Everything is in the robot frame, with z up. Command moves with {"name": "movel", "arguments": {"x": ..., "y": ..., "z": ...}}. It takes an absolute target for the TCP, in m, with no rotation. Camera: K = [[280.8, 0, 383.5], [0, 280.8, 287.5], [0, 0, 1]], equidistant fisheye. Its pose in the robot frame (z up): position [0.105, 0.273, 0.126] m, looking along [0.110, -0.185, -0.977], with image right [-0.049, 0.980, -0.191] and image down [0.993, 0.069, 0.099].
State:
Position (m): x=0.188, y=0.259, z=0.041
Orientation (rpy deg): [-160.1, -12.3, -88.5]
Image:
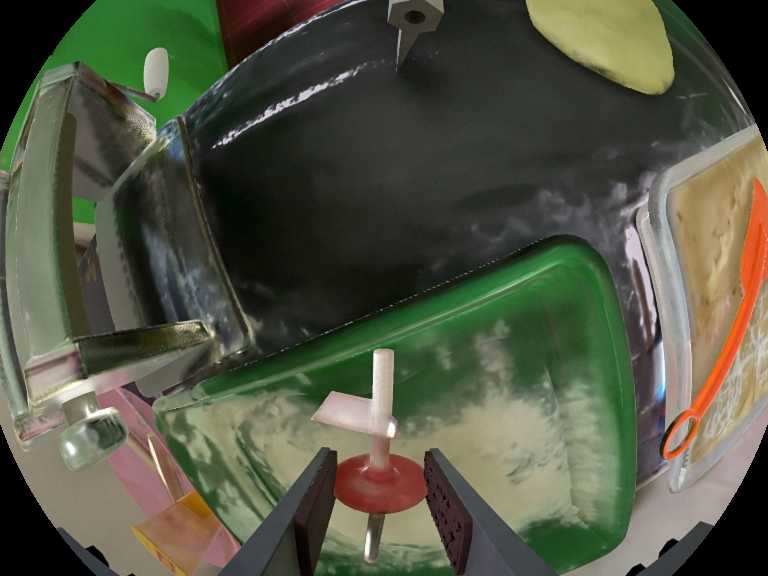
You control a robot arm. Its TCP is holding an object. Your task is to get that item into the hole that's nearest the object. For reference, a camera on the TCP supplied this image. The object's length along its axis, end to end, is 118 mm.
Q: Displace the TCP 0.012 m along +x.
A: {"name": "movel", "arguments": {"x": 0.200, "y": 0.259, "z": 0.041}}
